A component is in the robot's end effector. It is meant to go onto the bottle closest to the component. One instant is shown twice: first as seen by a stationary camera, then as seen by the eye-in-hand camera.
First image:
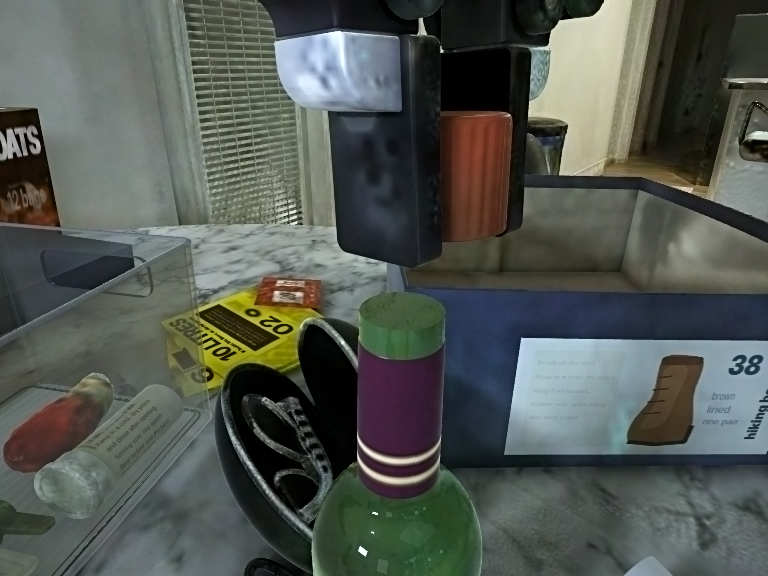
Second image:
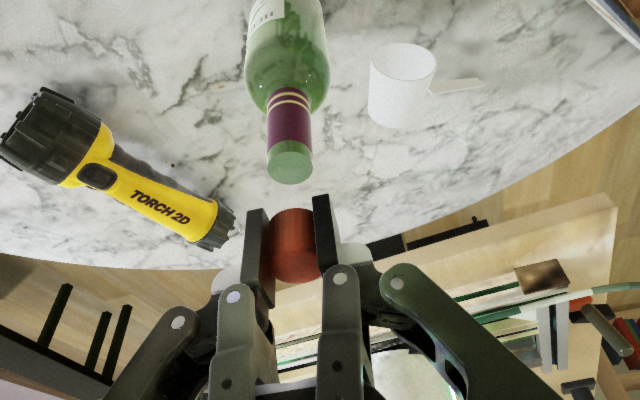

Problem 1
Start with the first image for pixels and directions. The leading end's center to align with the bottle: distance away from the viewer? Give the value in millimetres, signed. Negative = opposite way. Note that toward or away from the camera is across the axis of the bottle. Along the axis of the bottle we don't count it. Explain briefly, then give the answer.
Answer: The first image: leading end at [445, 226], bottle at [402, 309]
The second image: leading end at [296, 226], bottle at [290, 169]
Let g be the gap along the axis, d the offset away from the first image's camera, and s the offset to the right in the first image
s ≈ 8.8 mm
In the first image it looks 17.0 mm out along the axis: 0.9 g + 0.44 d - 0.02 s = 17.0
In the second image it looks 24.9 mm out along the axis: 0.69 g - 0.59 d + 0.43 s = 24.9
Solving: g = 23.3 mm, d = -8.6 mm
Answer: 8.6

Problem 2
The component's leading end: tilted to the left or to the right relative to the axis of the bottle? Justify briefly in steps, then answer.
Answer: Leading end at [445, 226]
20 mm back along its center line: [447, 123]
If it were straight, that would be at [451, 124]
The difference has a component of 3.2 px to the left
At about 5.34 px/mm, that's 3.2 / 5.34 = 0.6 mm
Its tail end leans asin(0.6 / 20) = 2° that way, so its leading end points to the right
Answer: Right

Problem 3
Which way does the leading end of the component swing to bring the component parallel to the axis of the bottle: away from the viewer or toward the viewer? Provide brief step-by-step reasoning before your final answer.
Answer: Leading end at [445, 226]
20 mm back along its center line: [447, 123]
If it were straight, that would be at [451, 124]
The difference has a component of 0.6 px away from the viewer
At about 0.6 px/mm, that's 0.6 / 0.6 = 1.0 mm
Its tail end leans asin(1.0 / 20) = 3° that way, so its leading end points toward the viewer
Answer: Away
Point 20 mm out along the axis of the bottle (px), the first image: [404, 228]
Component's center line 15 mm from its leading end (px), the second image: [297, 254]
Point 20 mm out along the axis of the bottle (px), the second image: [291, 202]
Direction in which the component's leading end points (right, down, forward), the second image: [-0.07, -0.70, 0.71]
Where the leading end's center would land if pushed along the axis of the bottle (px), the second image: [294, 187]
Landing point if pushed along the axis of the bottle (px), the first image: [439, 328]

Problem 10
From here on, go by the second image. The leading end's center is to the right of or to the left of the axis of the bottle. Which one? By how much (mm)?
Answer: 1.9 mm right

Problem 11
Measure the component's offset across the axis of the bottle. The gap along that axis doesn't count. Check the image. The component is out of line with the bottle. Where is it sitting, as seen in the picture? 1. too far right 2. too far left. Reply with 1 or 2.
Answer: 1

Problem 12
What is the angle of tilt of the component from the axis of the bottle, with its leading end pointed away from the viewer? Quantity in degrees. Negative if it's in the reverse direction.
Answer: 3

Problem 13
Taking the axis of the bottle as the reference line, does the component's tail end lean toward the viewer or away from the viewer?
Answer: Toward
